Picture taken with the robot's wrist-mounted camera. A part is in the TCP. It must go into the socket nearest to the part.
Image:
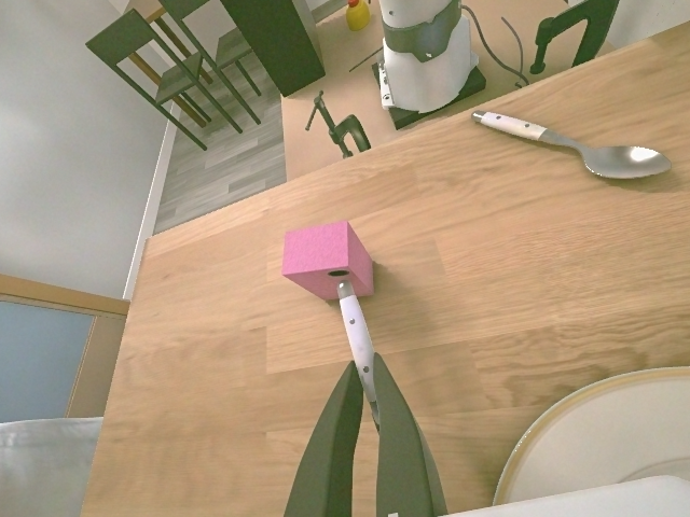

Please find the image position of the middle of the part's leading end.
[342, 280]

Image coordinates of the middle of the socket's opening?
[338, 273]

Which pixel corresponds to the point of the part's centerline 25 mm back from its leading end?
[351, 310]

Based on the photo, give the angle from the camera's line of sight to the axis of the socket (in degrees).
69.5

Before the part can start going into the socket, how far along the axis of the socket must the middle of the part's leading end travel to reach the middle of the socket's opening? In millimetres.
5 mm

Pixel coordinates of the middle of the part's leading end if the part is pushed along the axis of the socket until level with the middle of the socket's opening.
[342, 274]

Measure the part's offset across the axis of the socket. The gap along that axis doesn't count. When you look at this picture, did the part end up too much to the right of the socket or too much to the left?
right

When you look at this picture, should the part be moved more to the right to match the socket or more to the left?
left

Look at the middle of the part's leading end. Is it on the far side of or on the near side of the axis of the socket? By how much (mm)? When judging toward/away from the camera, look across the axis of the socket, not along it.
Can't tell exactly from this view: probably between 6 mm to the near side and 5 mm to the far side. A closer look or another angle would help.

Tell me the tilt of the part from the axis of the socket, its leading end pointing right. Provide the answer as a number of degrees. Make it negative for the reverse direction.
-15.3
